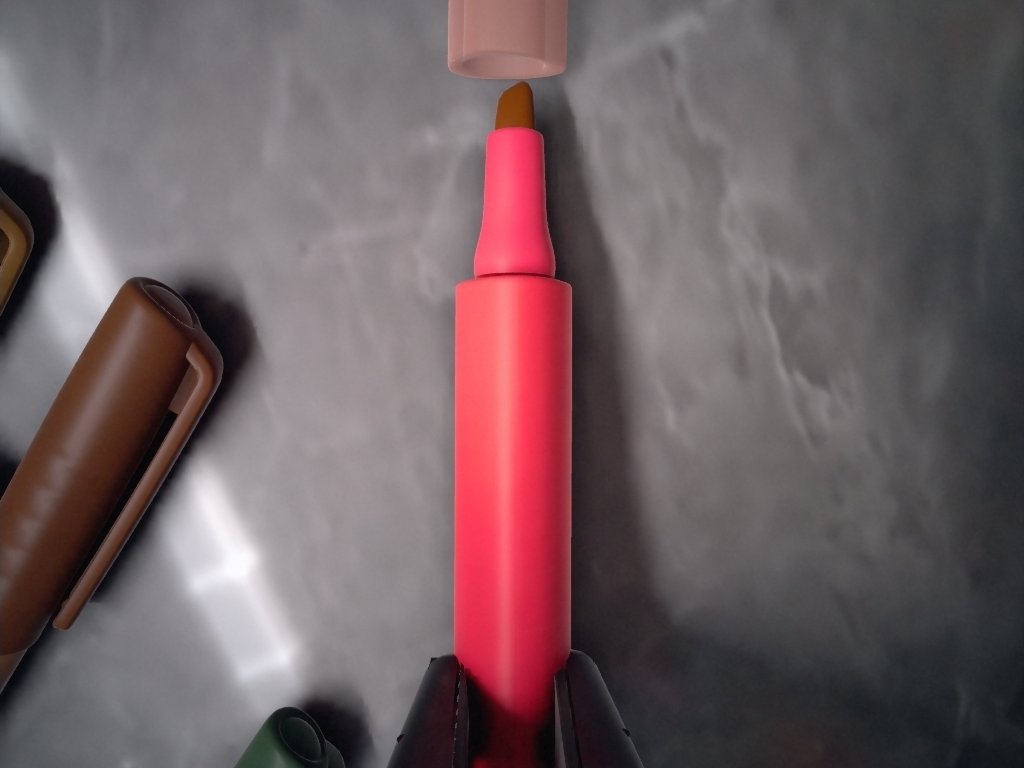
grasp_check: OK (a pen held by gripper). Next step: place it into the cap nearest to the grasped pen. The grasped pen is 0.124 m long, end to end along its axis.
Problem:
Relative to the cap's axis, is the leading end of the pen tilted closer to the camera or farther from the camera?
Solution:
farther

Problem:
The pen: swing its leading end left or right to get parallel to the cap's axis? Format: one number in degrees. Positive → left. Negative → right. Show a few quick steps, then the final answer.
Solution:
Leading end at (518, 80)
50 mm back along its center line: (517, 464)
If it were straight, that would be at (510, 452)
The difference has a component of 5.6 px right
At about 7.33 px/mm, that's 5.6 / 7.33 = 0.8 mm
Its tail end leans asin(0.8 / 50) = 1° that way, so its leading end points left
=> -1

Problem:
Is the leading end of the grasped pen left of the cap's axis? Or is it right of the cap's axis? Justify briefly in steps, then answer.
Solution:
Leading end at (518, 80), cap at (504, 67)
Gap along the axis ≈ 1.7 mm
Pushed straight in, it lands at (519, 66)
Its miss has a component of 15.1 px right
Scale that way ≈ 7.7 px/mm
Offset = 15.1 / 7.7 = 2.0 mm
=> right

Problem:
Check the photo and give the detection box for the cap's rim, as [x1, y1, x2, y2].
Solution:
[463, 56, 544, 76]

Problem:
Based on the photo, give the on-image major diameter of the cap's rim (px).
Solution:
81

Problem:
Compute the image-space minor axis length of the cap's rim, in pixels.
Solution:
20

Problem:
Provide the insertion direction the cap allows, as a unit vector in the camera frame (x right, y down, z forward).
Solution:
[0.02, -0.98, -0.18]

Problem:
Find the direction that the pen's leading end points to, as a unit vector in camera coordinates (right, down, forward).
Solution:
[0.00, -1.00, -0.01]
